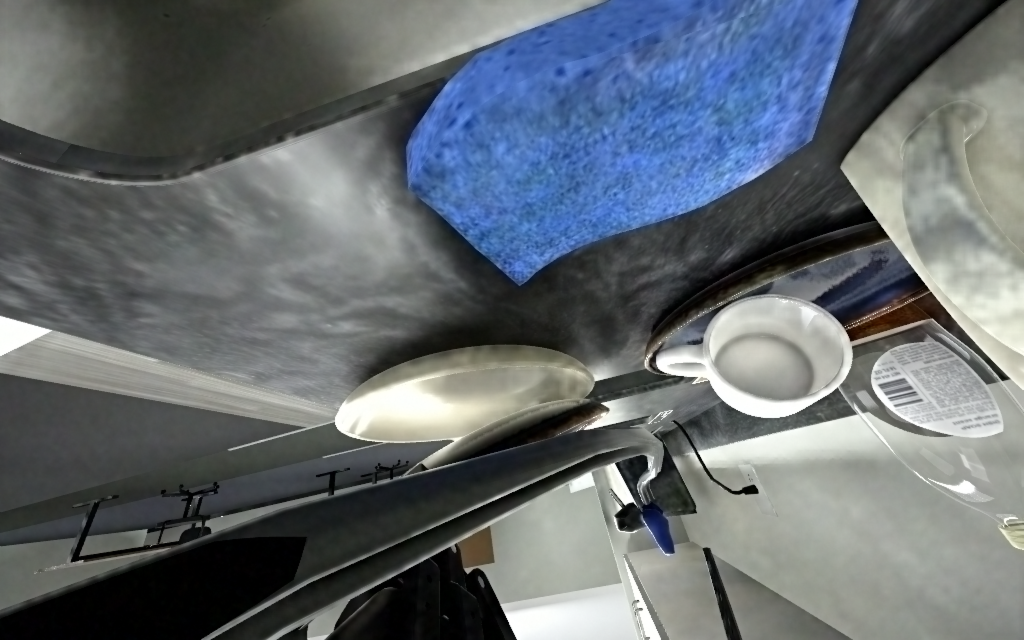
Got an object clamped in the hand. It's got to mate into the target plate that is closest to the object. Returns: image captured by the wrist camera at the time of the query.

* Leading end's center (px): [480, 447]
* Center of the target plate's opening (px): [474, 413]
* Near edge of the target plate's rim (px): [469, 371]
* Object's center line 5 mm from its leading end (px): [482, 452]
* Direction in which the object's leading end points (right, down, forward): [-0.45, -0.78, 0.43]
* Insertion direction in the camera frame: [-0.18, -0.86, 0.48]
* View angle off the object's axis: 81.7 degrees
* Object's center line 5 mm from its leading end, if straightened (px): [481, 453]
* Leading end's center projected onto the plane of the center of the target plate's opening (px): [476, 412]
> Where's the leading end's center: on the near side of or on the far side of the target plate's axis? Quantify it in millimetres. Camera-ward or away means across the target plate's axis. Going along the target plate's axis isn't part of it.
Can't tell exactly from this view: somewhere between 15.0 mm to the near side and 1.0 mm to the far side. A closer look or another angle would help.
